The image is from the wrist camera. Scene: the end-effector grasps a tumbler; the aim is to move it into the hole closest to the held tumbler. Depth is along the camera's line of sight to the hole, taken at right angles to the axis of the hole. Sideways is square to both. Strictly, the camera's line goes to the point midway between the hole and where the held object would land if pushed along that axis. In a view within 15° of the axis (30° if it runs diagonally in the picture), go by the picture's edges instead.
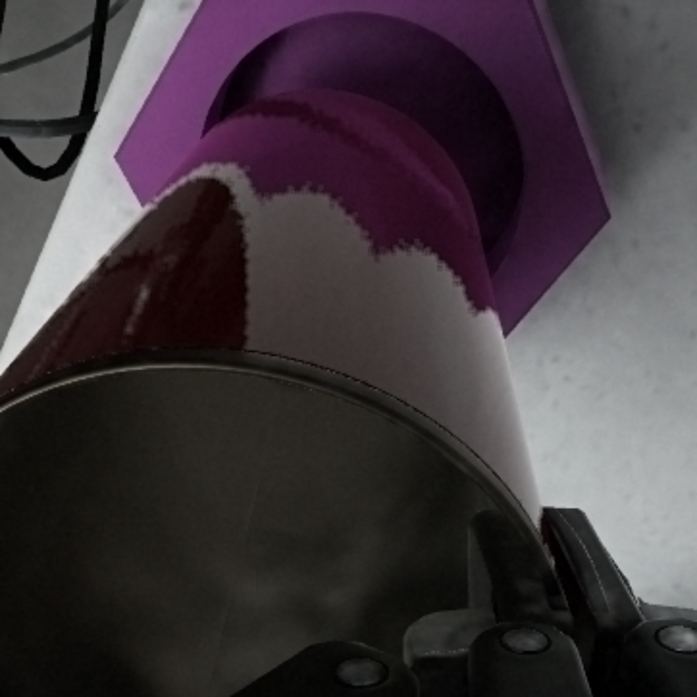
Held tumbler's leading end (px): (321, 248)
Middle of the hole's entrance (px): (358, 187)
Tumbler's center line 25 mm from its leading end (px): (310, 295)
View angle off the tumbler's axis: 22°
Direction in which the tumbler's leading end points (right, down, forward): [0.08, -0.58, 0.81]
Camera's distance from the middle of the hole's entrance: 28.6 cm
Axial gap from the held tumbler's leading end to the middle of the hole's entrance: 13.5 mm
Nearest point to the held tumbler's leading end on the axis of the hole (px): (350, 208)
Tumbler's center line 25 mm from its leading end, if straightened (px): (303, 294)
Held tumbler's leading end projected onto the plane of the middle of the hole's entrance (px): (330, 226)
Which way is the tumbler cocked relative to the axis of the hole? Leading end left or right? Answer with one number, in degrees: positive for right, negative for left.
-3
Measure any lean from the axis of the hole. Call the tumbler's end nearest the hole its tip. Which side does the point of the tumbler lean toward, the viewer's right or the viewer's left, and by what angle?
The viewer's left, 3°
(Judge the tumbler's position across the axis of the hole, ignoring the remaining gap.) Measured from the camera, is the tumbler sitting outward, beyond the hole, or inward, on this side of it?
Outward
